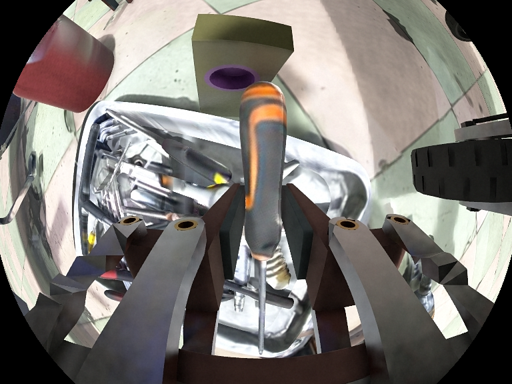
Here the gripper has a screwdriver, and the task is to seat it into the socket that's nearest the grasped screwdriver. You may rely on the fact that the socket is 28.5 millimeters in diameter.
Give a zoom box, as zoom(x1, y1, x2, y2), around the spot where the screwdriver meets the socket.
zoom(160, 40, 380, 260)
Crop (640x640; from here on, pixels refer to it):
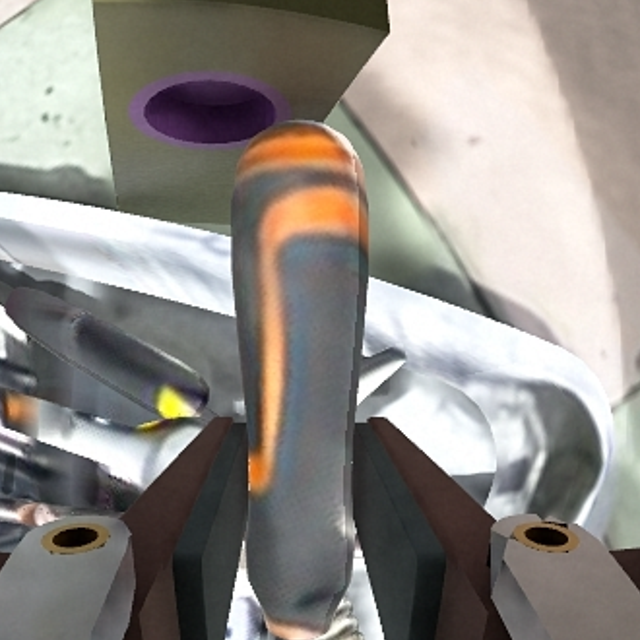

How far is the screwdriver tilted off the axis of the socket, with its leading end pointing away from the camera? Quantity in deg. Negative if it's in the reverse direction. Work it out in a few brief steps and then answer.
If it were straight, the screwdriver would be seen about 61° from end-on
It's seen about 65° from end-on
Its rear end leans 65 - 61 = 4° farther from the camera, so its leading end points closer to the camera
=> -4

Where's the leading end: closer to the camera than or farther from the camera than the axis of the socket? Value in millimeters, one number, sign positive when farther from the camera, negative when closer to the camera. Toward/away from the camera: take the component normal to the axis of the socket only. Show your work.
Leading end at x=298, y=129, socket at x=210, y=115
Gap along the axis ≈ 4.4 mm
Pushed straight in, it lands at x=298, y=112
Its miss has a component of 4.7 px closer to the camera
Scale that way ≈ 2.24 px/mm
Offset = 4.7 / 2.24 = 2.1 mm
=> -2.1

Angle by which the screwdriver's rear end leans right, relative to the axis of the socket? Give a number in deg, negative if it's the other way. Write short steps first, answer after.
Leading end at x=298, y=129
50 mm back along its center line: x=300, y=361
If it were straight, that would be at x=296, y=360
The difference has a component of 5.6 px right
At about 5.03 px/mm, that's 5.6 / 5.03 = 1.1 mm
Its rear end leans asin(1.1 / 50) = 1° that way, so its leading end points left
=> +1

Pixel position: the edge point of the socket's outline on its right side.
x=276, y=116

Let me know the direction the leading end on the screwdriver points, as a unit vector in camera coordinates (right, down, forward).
[0.00, -0.99, -0.15]

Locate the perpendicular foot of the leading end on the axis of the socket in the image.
x=209, y=132
